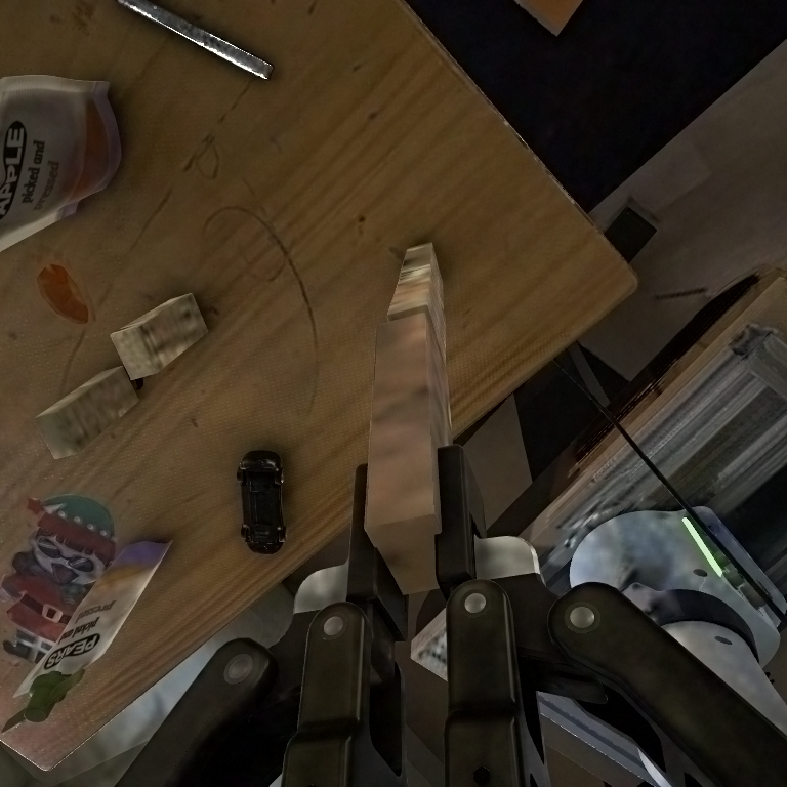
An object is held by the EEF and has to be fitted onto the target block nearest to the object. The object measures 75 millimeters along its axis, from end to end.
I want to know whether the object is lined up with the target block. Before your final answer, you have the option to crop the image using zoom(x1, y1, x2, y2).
zoom(200, 240, 630, 670)
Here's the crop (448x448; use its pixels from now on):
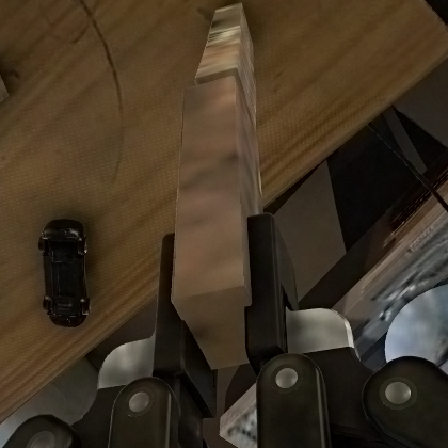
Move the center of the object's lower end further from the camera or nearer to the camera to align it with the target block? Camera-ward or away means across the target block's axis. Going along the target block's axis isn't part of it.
further
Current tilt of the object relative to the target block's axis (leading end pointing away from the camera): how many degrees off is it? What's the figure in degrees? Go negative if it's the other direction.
-16.5
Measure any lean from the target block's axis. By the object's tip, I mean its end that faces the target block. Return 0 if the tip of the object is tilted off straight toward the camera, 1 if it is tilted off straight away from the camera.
0
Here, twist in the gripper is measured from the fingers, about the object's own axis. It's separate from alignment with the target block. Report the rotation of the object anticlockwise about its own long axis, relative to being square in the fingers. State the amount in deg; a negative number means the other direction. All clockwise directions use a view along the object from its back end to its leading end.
+0.4
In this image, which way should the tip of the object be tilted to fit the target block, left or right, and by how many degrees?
Right, 5.7 degrees
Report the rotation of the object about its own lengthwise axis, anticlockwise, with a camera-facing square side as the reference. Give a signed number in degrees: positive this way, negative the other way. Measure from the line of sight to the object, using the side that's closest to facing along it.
+16.1
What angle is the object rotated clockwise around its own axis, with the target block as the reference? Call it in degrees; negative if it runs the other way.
-0.8
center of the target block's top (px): [225, 107]
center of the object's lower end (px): [221, 116]
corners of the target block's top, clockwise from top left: [193, 78], [236, 66], [256, 135], [214, 146]
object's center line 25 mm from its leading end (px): [223, 171]
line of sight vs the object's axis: 35.2°
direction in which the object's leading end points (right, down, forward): [0.01, -0.63, 0.78]
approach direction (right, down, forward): [0.07, -0.37, 0.93]
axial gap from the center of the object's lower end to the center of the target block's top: 35.3 mm
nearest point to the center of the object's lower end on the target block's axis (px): [220, 143]
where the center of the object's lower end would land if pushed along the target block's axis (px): [226, 83]
